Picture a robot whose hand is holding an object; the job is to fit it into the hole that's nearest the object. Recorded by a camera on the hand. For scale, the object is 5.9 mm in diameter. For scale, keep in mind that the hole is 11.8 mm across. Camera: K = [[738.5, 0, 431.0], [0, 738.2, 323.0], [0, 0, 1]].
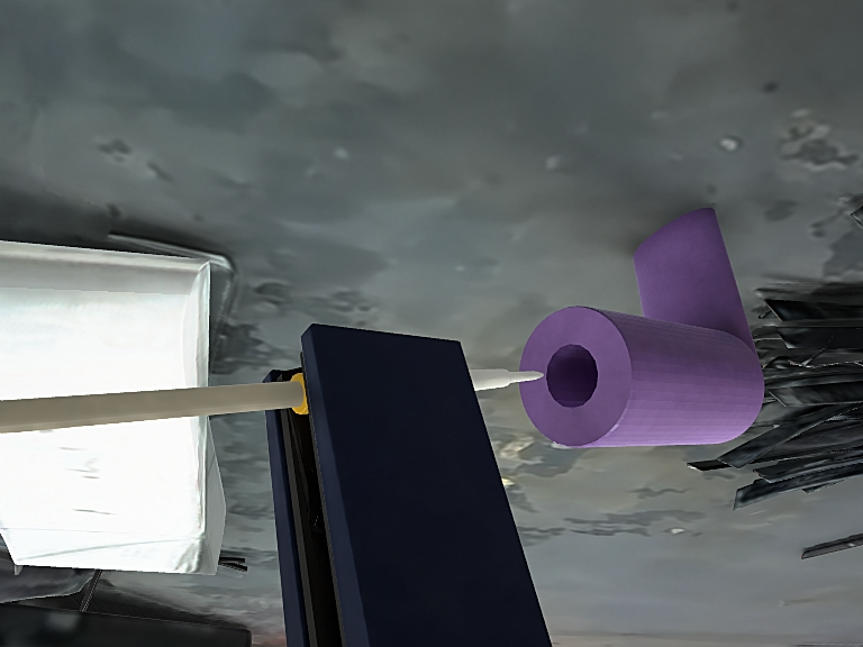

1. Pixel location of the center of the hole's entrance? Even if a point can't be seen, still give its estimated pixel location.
(571, 375)
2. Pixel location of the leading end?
(542, 374)
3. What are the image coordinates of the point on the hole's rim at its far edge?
(546, 374)
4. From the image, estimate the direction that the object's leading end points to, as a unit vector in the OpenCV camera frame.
[0.78, -0.01, 0.63]
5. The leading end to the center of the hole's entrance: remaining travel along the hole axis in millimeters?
2.4 mm
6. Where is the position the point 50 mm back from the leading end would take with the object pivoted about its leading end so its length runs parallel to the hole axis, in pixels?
(319, 358)
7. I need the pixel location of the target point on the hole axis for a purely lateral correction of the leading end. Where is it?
(563, 375)
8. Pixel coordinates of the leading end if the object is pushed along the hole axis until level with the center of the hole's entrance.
(550, 375)
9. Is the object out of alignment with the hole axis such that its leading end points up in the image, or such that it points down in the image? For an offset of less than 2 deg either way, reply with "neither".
Up
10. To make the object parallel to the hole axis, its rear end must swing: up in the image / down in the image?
Up
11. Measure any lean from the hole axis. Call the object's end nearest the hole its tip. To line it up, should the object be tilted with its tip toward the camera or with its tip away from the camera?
Tilt it 3° with its tip away from the camera.
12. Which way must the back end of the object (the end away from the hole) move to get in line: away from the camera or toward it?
Toward it
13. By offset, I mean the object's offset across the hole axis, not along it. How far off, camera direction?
4.9 mm too far from the camera.
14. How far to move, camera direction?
4.9 mm toward the camera.
